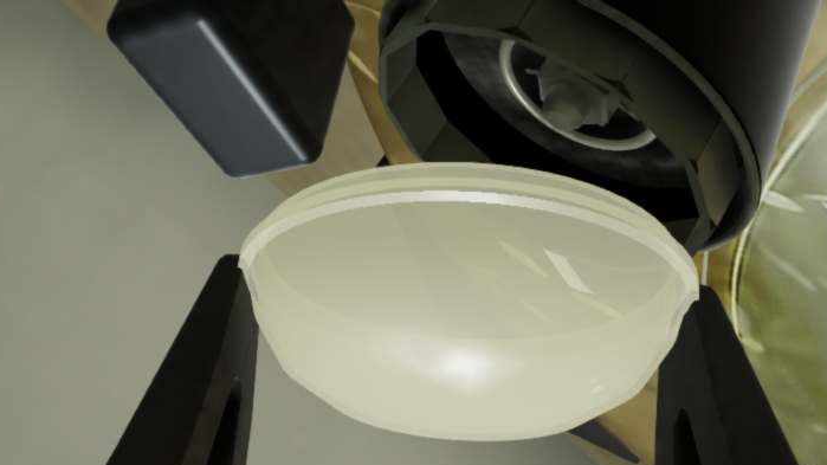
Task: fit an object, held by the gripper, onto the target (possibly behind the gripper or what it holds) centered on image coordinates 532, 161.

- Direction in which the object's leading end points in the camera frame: [0.08, -0.90, 0.43]
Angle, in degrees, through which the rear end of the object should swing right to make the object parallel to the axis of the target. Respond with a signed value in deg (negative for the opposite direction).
-26
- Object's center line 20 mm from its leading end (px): [456, 419]
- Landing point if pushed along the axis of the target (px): [534, 161]
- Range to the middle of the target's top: 12.9 cm
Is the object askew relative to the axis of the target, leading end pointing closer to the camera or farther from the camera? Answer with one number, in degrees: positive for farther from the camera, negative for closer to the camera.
8
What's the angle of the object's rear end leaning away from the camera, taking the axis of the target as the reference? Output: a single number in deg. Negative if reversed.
-8
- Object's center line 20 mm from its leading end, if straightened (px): [383, 397]
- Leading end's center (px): [464, 270]
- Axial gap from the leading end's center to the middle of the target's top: 1.87 cm
